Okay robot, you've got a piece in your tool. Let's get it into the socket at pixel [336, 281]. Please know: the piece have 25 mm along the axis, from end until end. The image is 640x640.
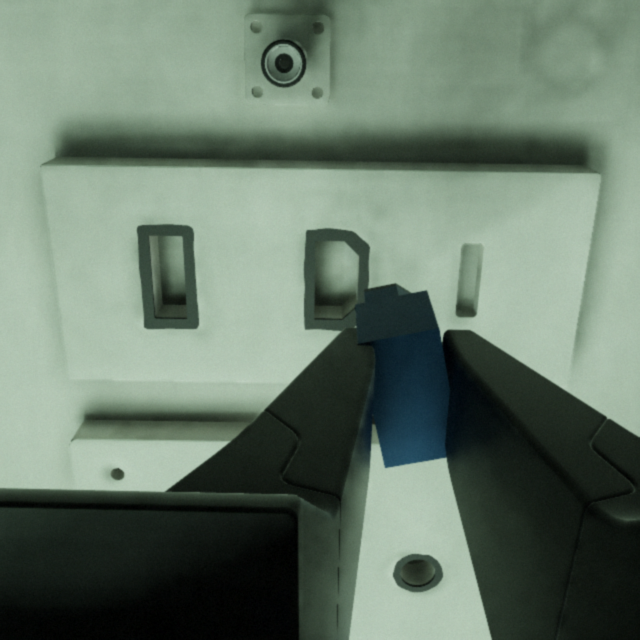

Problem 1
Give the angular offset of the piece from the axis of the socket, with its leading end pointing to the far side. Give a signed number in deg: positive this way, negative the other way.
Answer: -0.5
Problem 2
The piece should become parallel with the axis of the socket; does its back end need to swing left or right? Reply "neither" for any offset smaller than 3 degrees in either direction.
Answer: neither
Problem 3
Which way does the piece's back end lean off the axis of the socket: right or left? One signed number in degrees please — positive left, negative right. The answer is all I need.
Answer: 1.2
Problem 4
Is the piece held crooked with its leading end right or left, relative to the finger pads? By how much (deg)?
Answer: 0.0 degrees
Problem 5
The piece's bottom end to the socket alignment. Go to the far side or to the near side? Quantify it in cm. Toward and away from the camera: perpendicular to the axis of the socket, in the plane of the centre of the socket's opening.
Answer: 0.0 cm
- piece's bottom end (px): (397, 330)
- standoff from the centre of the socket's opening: 3.2 cm
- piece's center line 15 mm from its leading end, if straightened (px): (406, 367)
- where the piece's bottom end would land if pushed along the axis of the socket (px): (384, 272)
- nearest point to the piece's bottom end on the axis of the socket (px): (339, 340)
